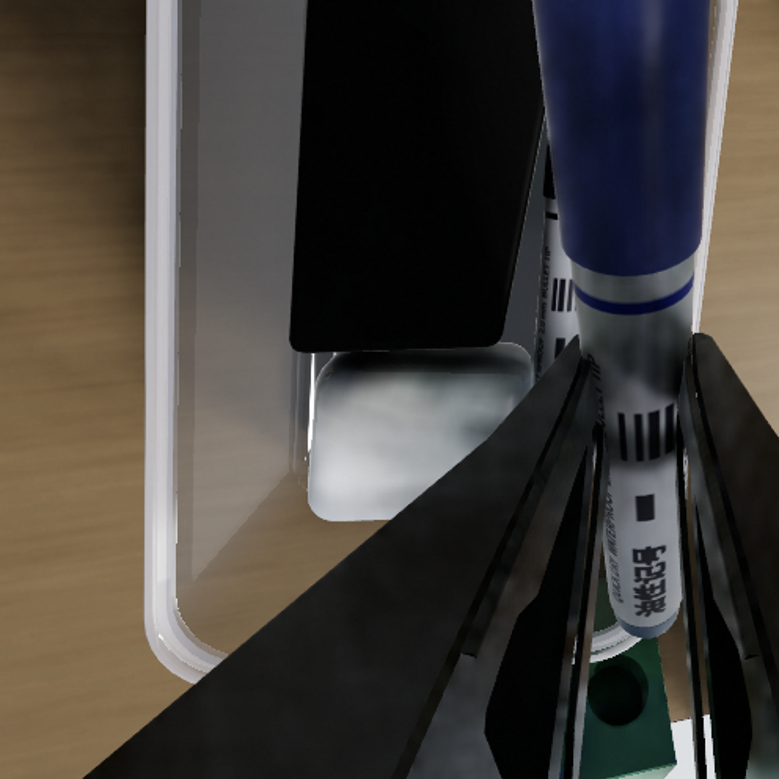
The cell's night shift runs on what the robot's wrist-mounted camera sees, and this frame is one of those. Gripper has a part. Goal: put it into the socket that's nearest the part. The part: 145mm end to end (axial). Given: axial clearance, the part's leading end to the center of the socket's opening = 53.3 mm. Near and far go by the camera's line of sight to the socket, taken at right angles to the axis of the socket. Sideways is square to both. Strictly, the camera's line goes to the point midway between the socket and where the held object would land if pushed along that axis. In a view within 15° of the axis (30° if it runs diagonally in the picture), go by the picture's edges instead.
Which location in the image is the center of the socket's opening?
(618, 688)
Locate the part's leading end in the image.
(646, 605)
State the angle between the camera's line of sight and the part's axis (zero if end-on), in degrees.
23.7
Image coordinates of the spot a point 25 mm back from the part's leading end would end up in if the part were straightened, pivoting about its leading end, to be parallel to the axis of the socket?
(667, 561)
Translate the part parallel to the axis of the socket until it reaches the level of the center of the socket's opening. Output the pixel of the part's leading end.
(615, 675)
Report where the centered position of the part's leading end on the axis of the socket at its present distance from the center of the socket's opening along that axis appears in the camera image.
(650, 621)
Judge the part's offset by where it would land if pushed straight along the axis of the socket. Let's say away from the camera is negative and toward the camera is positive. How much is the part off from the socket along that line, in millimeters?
-2.3 mm
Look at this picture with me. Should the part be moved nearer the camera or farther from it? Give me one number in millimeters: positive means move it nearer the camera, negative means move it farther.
+2.3 mm
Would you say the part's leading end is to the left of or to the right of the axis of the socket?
Left
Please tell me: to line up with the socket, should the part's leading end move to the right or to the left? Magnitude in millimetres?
2.2 mm right
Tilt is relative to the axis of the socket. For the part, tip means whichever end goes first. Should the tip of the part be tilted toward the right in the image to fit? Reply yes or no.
no
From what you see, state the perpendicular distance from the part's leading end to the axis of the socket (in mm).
3.2
